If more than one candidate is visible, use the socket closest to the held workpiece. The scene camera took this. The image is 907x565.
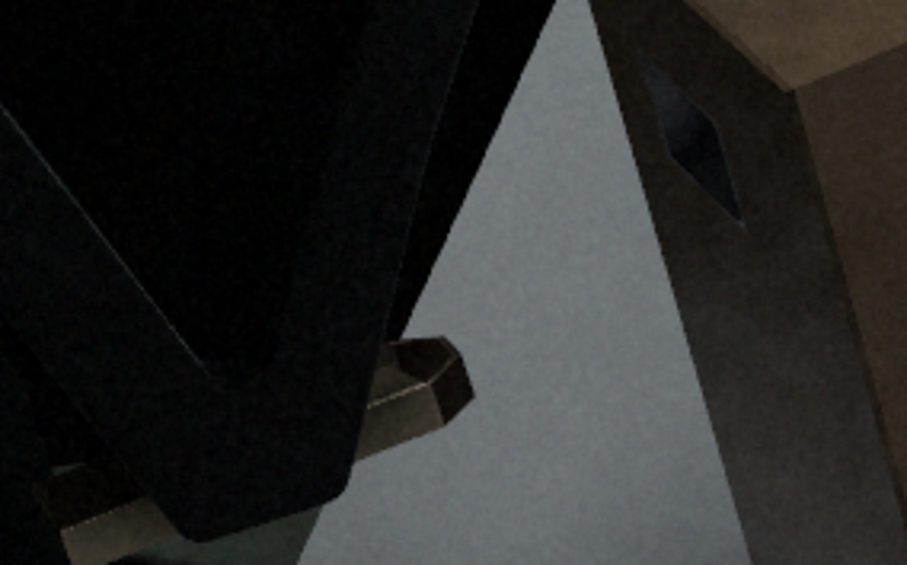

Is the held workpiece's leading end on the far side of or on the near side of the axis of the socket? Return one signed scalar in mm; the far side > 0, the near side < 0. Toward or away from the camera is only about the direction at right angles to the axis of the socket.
-1.3
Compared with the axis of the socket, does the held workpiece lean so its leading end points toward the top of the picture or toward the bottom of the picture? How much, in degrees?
1° down
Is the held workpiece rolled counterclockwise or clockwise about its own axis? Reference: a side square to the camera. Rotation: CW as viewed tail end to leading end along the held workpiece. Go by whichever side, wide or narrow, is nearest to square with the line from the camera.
Clockwise
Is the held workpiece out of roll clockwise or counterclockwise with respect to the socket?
Counterclockwise
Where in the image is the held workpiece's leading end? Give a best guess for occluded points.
(460, 366)
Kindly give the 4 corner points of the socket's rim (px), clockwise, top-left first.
(641, 53), (714, 123), (743, 227), (670, 154)
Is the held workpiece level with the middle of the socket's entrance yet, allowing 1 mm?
No
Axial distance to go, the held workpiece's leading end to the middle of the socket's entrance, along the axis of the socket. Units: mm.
26.7 mm
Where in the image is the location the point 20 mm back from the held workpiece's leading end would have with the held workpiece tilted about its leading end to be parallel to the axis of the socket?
(245, 456)
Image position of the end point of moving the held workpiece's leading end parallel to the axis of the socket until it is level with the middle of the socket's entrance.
(741, 248)
